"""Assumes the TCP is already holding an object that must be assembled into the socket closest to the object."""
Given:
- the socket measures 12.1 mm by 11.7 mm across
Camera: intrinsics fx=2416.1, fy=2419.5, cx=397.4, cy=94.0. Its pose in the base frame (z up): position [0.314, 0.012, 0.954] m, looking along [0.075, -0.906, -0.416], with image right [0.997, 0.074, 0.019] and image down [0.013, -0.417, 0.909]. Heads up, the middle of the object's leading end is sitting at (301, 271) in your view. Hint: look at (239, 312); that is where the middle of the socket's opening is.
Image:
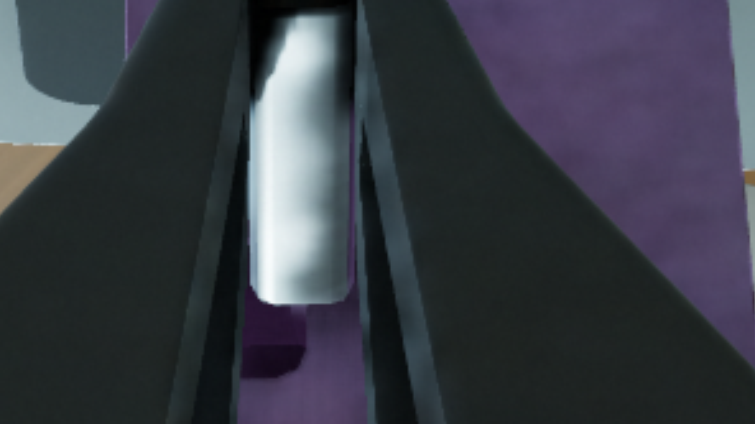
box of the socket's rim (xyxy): [172, 246, 306, 380]
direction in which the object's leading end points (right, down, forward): [-0.03, 0.76, 0.65]
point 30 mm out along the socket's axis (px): (199, 180)
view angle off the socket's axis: 20 degrees
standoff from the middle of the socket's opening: 8.4 mm
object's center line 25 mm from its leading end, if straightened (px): (275, 153)
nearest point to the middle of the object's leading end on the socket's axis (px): (229, 279)
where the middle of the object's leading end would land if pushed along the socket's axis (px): (308, 304)
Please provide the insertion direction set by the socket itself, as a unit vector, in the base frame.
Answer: [0.11, -0.99, 0.00]
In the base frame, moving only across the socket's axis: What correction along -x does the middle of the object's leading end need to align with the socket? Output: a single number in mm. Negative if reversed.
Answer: 6.0
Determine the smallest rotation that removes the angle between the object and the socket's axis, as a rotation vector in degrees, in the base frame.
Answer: [25, 3, 4]
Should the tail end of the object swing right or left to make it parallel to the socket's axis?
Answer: left
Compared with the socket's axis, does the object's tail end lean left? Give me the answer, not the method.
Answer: no
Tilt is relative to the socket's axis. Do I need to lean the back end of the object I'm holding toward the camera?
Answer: Yes.
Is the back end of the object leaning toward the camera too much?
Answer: No
